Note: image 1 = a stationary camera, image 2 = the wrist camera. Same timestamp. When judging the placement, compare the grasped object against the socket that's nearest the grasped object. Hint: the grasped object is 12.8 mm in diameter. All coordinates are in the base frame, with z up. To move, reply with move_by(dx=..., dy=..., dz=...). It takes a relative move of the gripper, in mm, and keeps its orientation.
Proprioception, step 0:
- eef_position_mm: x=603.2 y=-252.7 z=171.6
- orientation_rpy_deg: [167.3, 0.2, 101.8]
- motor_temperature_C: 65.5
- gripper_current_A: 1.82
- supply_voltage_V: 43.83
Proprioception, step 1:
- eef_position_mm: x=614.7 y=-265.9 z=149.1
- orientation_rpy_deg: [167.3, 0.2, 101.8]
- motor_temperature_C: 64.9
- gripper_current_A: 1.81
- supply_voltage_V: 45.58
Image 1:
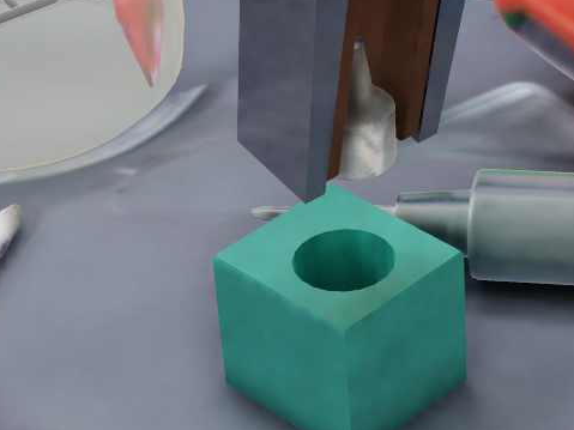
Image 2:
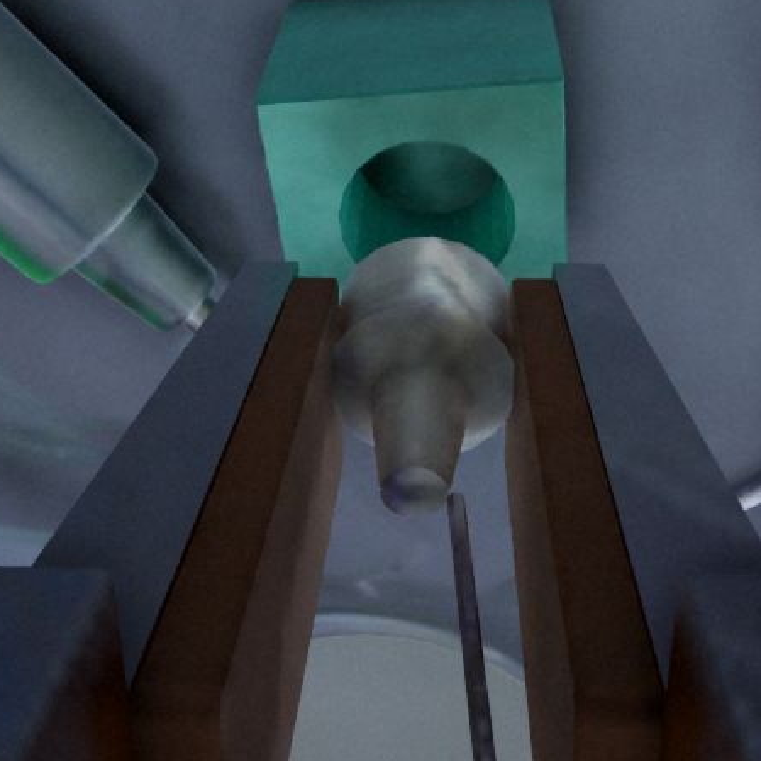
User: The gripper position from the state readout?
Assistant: x=614.7 y=-265.9 z=149.1
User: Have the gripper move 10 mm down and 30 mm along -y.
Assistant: move_by(dx=0.0, dy=-30.0, dz=-10.0)
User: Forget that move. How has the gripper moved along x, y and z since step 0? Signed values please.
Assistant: x=11.5 y=-13.2 z=-22.5
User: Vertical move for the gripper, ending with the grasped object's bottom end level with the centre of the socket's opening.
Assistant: move_by(dx=0.0, dy=0.0, dz=-22.2)
